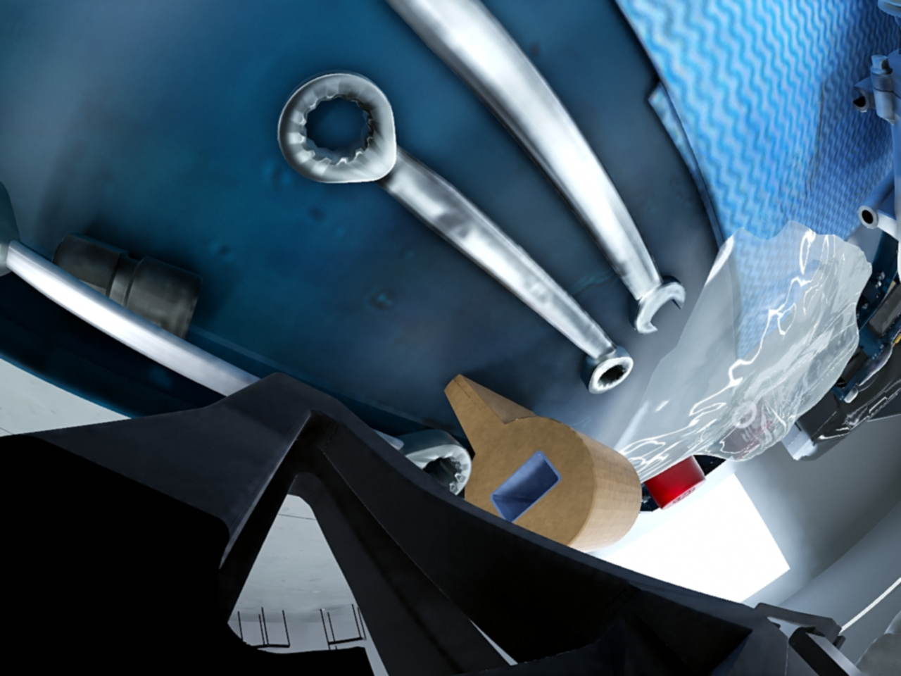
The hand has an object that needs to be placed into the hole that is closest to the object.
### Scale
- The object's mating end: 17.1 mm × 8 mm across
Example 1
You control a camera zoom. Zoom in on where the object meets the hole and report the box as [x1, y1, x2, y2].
[400, 370, 590, 560]
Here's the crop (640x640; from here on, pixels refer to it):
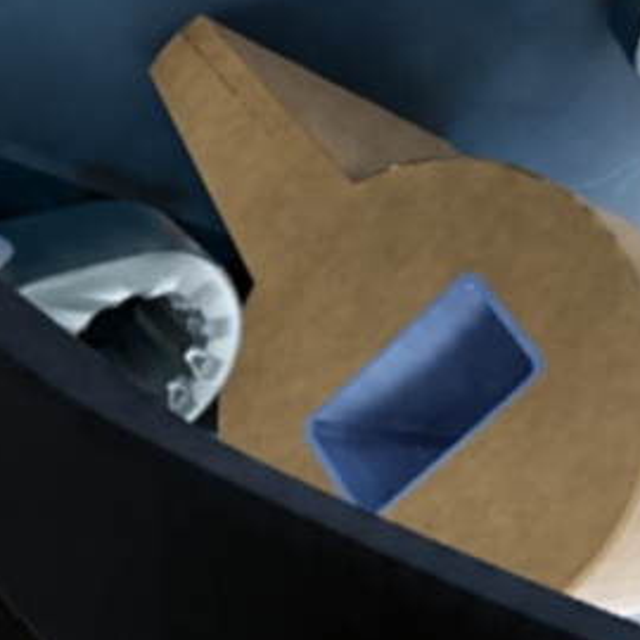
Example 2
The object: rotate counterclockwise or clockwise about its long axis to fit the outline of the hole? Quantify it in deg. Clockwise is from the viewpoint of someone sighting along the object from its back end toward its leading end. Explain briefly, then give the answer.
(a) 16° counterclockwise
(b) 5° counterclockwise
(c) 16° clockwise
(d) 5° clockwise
Across its leading end, its midline runs from [162, 413] to [231, 305]
Matched to the hole, that would run from [155, 401] to [239, 316]
So it's rolled about 16° counterclockwise
So: c
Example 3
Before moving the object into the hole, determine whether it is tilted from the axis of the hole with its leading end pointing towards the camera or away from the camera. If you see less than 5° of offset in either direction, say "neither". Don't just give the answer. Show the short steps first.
If it were straight, the object would be seen about 39° from end-on
It's seen about 48° from end-on
Its back end leans 48 - 39 = 9° away from the camera, so its leading end points towards the camera
So: towards
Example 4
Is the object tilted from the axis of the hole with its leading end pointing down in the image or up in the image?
down
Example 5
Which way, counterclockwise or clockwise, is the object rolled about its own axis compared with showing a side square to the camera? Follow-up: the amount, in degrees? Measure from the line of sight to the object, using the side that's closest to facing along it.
21° clockwise
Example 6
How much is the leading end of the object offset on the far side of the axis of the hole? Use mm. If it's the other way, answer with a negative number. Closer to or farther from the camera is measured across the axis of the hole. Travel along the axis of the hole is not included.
4.6
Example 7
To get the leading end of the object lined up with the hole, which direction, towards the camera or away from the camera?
towards
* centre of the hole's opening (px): [417, 399]
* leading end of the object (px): [196, 360]
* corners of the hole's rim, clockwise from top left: [306, 425], [466, 275], [538, 368], [367, 520]
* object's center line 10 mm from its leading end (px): [91, 327]
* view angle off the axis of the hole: 30°
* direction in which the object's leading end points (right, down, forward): [0.72, 0.44, 0.54]
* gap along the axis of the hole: 24.1 mm
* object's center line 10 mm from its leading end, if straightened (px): [102, 340]
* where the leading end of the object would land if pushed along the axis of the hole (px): [371, 393]
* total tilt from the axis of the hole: 9°
